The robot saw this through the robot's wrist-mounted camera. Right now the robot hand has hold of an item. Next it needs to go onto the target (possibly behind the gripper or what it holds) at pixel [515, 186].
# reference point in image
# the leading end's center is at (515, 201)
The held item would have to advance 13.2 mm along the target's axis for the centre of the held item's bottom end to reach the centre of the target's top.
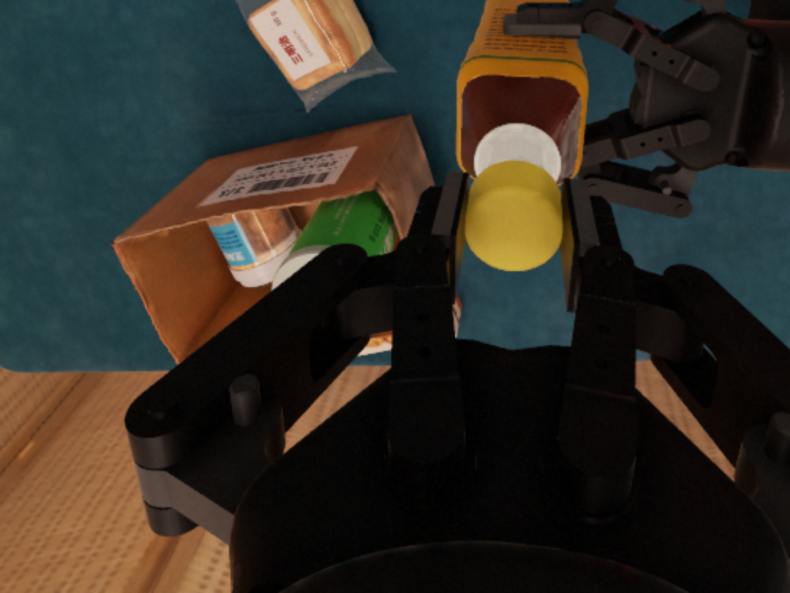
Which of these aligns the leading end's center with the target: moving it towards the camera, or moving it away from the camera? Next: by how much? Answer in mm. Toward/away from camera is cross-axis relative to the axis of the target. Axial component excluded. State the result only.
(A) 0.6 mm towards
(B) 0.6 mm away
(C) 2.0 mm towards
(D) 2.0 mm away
D

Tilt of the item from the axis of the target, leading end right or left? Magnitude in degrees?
0°

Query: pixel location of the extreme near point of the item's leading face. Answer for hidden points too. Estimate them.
(517, 160)

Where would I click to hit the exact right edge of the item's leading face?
(561, 205)

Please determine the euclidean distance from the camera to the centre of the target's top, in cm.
21.8 cm

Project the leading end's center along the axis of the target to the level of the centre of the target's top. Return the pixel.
(516, 181)

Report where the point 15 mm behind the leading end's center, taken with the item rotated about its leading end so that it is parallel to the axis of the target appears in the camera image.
(513, 227)
